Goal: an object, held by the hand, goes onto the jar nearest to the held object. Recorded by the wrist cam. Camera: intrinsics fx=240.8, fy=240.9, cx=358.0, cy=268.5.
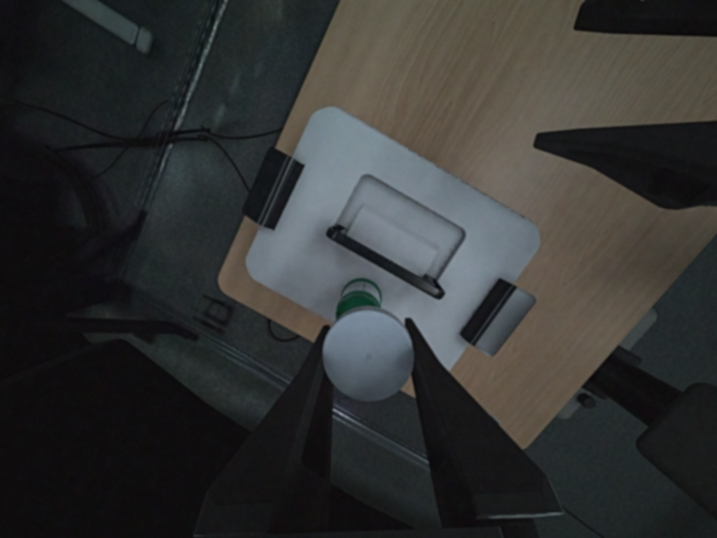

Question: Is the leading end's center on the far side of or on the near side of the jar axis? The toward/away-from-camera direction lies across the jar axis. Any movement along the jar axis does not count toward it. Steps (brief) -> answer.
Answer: Leading end at (368, 348), jar at (358, 317)
Gap along the axis ≈ 67.0 mm
Pushed straight on, it lands at (370, 303)
Its miss has a component of 16.0 px to the near side
Scale that way ≈ 1.26 px/mm
Offset = 16.0 / 1.26 = 12.7 mm
Answer: Near side
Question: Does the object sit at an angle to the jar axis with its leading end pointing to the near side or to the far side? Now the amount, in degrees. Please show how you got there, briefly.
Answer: If it were straight, the object would be seen about 29° from end-on
It's seen about 19° from end-on
Its back end leans 29 - 19 = 10° to the near side, so its leading end points to the far side
Answer: Far side, 10°
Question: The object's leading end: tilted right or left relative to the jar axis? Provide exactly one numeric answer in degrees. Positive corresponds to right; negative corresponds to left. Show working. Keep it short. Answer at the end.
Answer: Leading end at (368, 348)
10 mm back along its center line: (367, 356)
If it were straight, that would be at (367, 360)
The difference has a component of 0.8 px left
At about 2.3 px/mm, that's 0.8 / 2.3 = 0.3 mm
Its back end leans asin(0.3 / 10) = 2° that way, so its leading end points right
Answer: 2
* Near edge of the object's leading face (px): (373, 306)
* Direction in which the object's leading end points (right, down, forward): [0.08, -0.01, 1.00]
